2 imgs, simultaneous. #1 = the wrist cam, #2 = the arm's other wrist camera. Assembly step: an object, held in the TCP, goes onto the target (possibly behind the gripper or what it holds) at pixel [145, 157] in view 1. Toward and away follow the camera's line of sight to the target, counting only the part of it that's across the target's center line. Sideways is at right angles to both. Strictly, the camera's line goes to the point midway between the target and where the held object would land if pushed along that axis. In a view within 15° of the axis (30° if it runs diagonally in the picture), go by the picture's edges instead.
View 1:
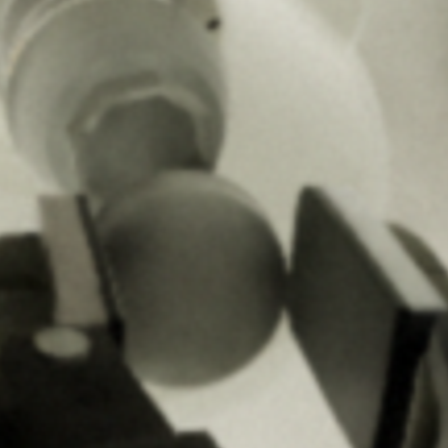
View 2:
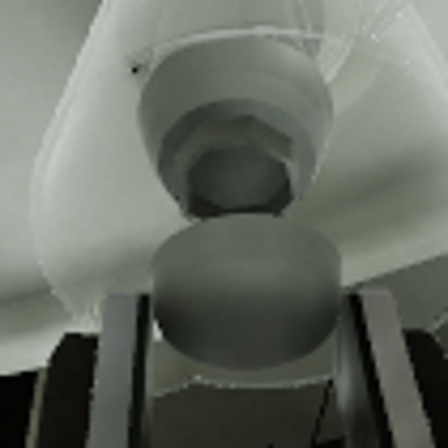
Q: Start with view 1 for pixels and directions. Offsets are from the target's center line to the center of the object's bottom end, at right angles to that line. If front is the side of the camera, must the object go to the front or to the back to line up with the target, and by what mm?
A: To the front, 4.6 mm.

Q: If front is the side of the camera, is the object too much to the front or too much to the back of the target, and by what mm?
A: Too much to the back, 4.6 mm.

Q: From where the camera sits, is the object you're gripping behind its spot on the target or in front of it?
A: Behind

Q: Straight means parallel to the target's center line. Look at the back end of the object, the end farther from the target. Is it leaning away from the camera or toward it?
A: Toward it

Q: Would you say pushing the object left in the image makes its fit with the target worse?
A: Yes

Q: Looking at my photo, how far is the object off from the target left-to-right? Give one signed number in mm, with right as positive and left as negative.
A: -2.9 mm

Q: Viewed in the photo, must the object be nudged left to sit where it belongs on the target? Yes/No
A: No
